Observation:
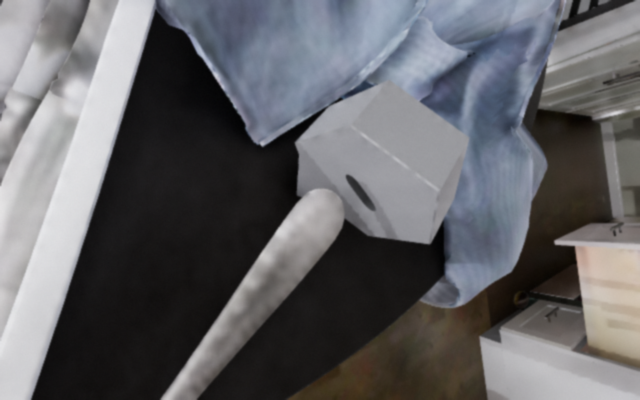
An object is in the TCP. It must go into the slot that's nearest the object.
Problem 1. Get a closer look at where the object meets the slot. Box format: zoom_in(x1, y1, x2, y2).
zoom_in(150, 40, 450, 340)
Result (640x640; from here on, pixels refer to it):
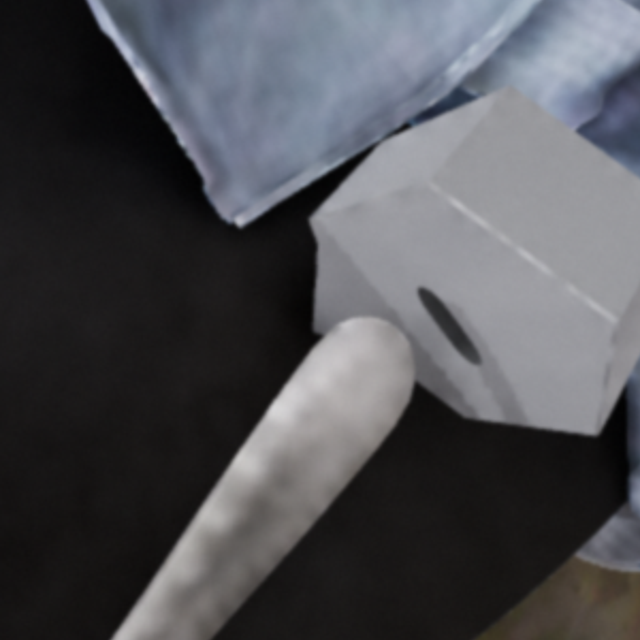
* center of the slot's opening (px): (450, 327)
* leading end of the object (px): (399, 332)
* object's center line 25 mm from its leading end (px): (310, 447)
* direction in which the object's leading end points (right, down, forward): [0.59, -0.75, 0.29]
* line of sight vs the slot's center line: 60°
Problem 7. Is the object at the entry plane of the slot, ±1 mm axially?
no
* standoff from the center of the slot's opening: 12 mm
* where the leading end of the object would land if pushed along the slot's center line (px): (435, 283)
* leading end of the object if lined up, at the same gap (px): (417, 374)
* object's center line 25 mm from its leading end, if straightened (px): (313, 445)
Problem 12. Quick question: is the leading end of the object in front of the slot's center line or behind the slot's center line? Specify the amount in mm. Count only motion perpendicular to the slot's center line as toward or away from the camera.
10 mm in front
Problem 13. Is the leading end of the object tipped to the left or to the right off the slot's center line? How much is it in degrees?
1° right
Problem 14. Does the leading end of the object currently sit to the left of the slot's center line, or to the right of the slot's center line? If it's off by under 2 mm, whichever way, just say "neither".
left
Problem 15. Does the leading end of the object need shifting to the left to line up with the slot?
no
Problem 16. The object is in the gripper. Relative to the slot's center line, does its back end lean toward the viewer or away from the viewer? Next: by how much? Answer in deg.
7° away
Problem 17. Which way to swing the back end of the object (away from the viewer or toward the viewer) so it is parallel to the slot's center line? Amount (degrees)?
7° toward
